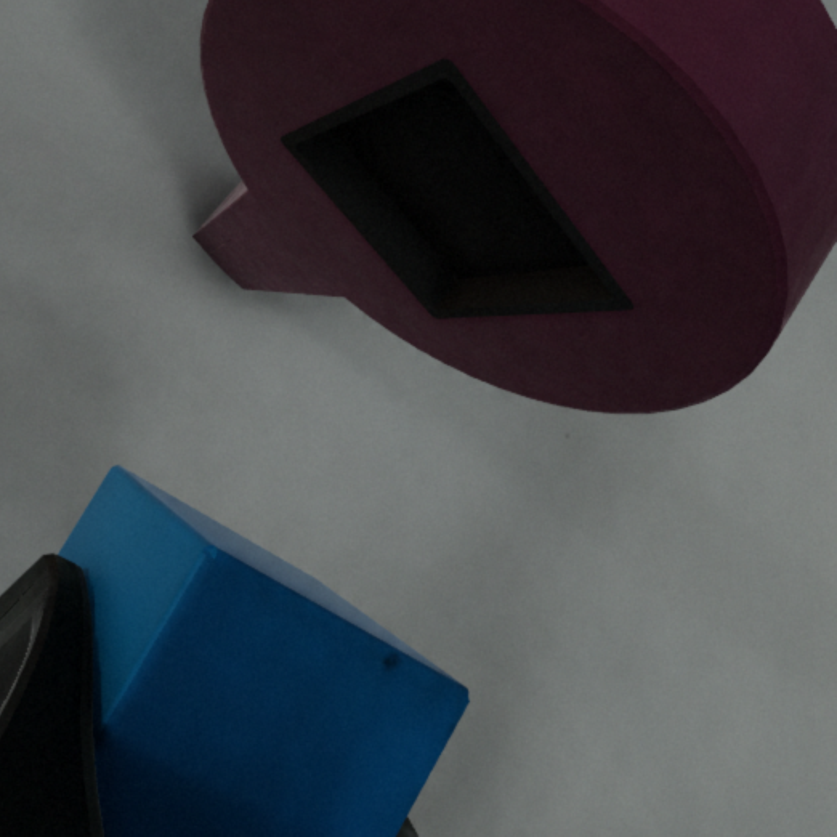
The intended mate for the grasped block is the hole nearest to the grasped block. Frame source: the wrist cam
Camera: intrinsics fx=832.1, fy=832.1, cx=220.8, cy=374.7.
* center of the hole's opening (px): [439, 215]
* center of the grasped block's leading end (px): [277, 566]
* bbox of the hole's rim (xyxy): [293, 76, 615, 309]
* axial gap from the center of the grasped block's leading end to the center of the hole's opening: 78 mm
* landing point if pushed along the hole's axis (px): [530, 225]
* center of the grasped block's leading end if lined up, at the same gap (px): [202, 518]
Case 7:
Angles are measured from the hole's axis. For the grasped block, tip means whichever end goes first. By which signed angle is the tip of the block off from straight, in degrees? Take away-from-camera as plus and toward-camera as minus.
-10°
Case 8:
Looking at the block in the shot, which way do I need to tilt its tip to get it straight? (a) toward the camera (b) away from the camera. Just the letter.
b
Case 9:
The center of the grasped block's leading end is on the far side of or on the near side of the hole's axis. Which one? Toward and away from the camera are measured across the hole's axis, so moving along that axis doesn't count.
near side
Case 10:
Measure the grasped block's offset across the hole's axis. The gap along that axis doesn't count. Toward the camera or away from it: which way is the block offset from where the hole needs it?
Toward
